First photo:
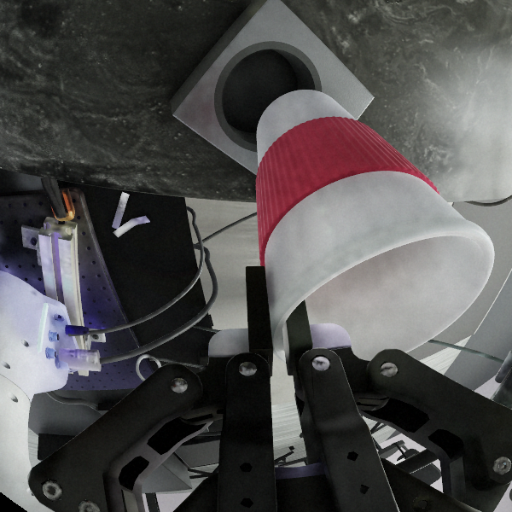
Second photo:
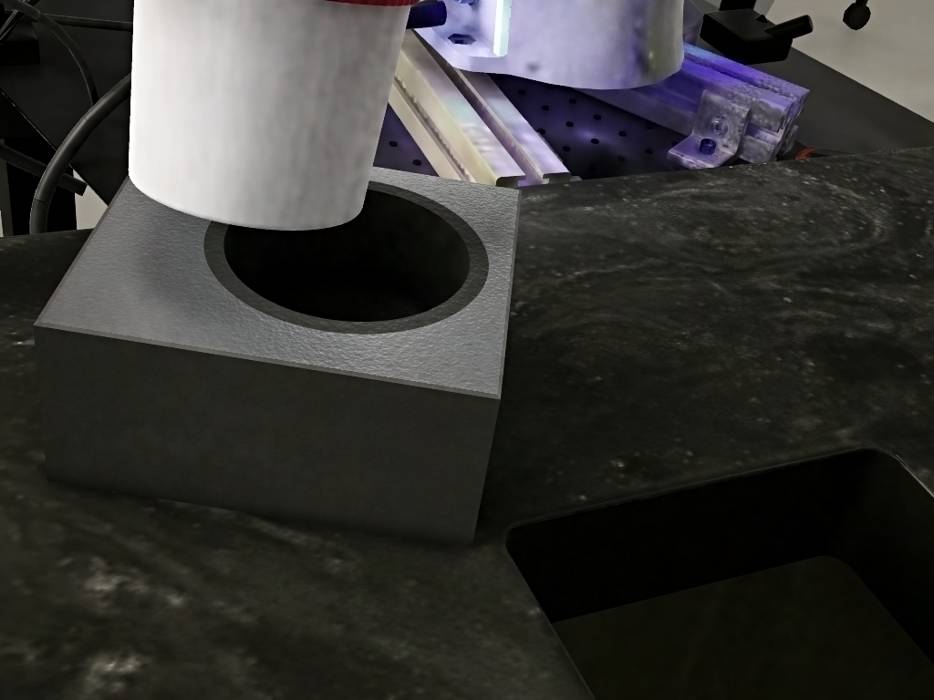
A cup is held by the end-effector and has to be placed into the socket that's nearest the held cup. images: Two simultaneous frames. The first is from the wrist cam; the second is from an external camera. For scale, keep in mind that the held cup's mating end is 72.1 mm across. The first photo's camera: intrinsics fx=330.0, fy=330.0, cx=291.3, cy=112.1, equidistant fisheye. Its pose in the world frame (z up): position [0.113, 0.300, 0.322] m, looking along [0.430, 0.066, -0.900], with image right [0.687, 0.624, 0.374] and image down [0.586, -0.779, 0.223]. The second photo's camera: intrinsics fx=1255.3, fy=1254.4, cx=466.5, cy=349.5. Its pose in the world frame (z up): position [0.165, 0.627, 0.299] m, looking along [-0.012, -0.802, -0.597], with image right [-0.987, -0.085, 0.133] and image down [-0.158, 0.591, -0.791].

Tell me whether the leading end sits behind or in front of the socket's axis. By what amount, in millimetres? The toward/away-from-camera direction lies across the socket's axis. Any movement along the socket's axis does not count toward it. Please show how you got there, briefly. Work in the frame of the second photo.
The second photo: leading end at [247, 190], socket at [348, 248]
The first photo: leading end at [302, 132], socket at [270, 98]
Let g be the gap along the axis, d the offset away from the second photo's camera, and s the offset to the right in the second photo
s ≈ -30.6 mm
In the second photo it looks 14.1 mm out along the axis: 0.84 g + 0.54 d + 0.03 s = 14.1
In the first photo it looks 10.1 mm across the axis (down is positive): 1.0 d = 10.1
Solving: g = 11.4 mm, d = 10.1 mm
So: Behind, 10.1 mm

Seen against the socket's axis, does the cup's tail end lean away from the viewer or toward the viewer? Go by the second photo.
Away

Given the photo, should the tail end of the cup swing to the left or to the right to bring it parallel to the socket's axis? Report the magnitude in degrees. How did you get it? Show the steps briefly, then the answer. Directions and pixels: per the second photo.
Leading end at [247, 190]
50 mm back along its center line: [270, 20]
If it were straight, that would be at [252, 30]
The difference has a component of 16.0 px to the right
At about 3.7 px/mm, that's 16.0 / 3.7 = 4.3 mm
Its tail end leans asin(4.3 / 50) = 5° that way, so its leading end points to the left
So: Left, 5°
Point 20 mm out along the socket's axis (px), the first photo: [280, 104]
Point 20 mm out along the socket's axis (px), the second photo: [353, 190]
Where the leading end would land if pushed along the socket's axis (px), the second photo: [246, 223]
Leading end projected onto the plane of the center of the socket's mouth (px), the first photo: [296, 128]

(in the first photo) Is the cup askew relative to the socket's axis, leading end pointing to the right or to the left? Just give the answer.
Right

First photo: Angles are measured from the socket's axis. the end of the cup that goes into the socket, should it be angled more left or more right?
left

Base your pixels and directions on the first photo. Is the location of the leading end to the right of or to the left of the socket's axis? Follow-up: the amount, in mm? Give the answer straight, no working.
Right, 20.2 mm

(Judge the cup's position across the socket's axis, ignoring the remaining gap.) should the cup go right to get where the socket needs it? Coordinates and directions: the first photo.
no
